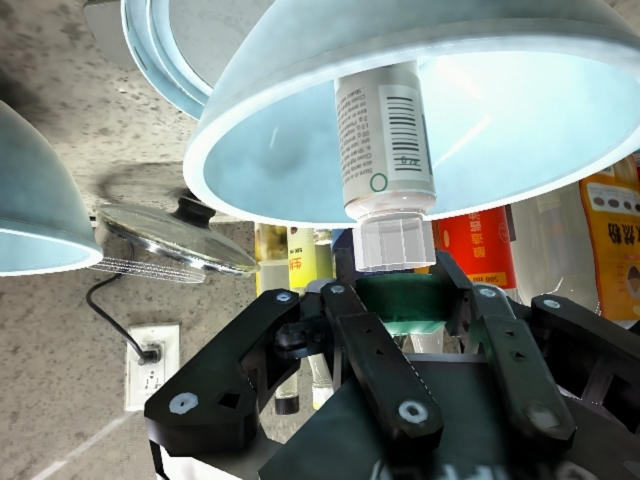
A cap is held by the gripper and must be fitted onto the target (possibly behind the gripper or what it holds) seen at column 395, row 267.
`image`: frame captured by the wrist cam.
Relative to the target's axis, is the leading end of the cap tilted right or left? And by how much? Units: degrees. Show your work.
Leading end at (392, 281)
20 mm back along its center line: (397, 327)
If it were straight, that would be at (397, 327)
The difference has a component of 0.3 px right
At about 2.39 px/mm, that's 0.3 / 2.39 = 0.1 mm
Its back end leans asin(0.1 / 20) = 0° that way
Answer: 0°
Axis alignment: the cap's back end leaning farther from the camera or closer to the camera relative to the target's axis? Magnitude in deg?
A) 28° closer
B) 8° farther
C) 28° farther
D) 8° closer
D
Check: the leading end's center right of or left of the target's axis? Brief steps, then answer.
Leading end at (392, 281), target at (395, 267)
Gap along the axis ≈ 5.9 mm
Pushed straight on, it lands at (391, 267)
Its miss has a component of 4.4 px left
Scale that way ≈ 2.32 px/mm
Offset = 4.4 / 2.32 = 1.9 mm
Answer: left
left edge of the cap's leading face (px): (347, 284)
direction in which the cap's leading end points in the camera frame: [-0.05, -0.95, 0.31]
